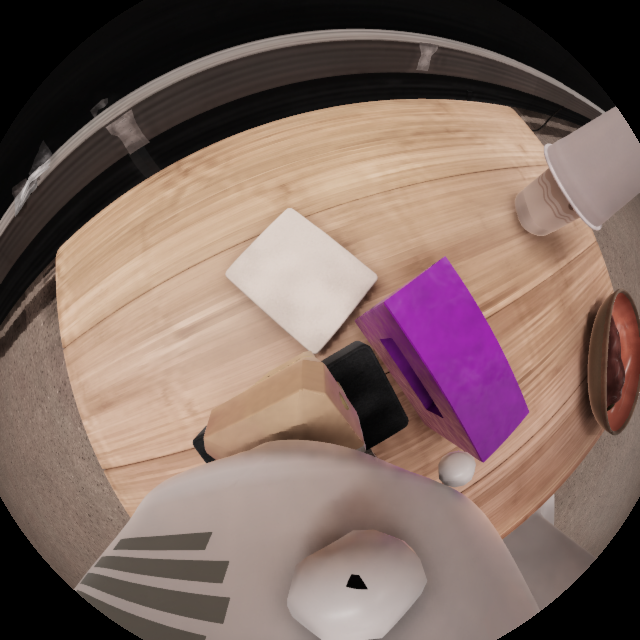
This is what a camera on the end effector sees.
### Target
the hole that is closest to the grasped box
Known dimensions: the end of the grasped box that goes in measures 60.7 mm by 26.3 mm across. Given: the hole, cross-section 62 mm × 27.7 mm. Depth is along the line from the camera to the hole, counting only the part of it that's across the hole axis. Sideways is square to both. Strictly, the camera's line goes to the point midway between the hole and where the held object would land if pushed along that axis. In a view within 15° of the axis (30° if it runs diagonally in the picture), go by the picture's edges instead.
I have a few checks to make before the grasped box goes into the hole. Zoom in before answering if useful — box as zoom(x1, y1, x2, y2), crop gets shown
zoom(280, 250, 470, 440)
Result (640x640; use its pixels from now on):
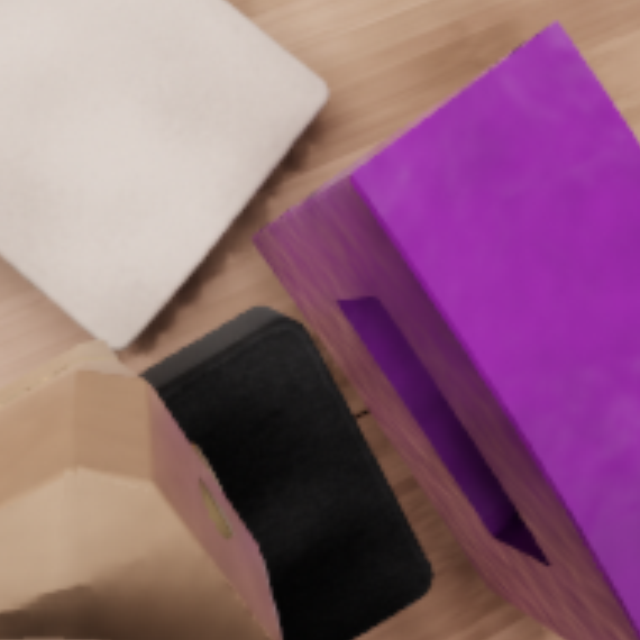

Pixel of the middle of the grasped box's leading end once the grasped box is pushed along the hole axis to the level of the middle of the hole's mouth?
(412, 394)

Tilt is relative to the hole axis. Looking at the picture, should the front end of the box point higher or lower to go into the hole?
higher

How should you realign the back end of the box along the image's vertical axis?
Tilt it down

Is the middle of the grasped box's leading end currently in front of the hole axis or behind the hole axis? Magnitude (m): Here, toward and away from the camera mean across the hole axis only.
Unclear from this view: probably between 0.001 m in front and 0.011 m behind. A closer look or another angle would help.

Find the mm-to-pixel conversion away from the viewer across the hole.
1.3

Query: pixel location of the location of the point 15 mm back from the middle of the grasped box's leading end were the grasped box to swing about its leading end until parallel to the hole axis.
(292, 486)

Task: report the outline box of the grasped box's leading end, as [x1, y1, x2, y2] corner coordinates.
[270, 301, 442, 579]

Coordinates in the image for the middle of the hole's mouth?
(443, 431)

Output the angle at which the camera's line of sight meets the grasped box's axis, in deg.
82.4

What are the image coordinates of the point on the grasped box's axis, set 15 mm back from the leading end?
(288, 480)

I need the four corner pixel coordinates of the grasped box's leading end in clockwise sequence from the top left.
(270, 301), (301, 315), (442, 579), (397, 532)

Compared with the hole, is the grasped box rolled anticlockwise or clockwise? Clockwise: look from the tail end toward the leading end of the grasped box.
clockwise

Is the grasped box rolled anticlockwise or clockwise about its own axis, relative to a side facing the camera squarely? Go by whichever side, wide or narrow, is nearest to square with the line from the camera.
clockwise

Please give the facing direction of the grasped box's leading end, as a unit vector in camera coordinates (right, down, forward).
[0.86, -0.50, 0.03]

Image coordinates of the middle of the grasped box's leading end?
(356, 438)

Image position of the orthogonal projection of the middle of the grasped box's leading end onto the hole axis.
(386, 476)

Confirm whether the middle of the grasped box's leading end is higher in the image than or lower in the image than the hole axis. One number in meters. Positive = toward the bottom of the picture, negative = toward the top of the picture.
-0.009

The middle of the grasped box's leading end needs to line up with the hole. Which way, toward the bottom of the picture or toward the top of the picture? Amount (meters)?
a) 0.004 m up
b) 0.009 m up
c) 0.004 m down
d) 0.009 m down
d

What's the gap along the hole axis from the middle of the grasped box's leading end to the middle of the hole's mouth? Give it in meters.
0.014 m

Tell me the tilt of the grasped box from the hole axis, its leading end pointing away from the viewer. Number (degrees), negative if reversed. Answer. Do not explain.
-1.1

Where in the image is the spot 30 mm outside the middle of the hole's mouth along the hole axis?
(316, 529)
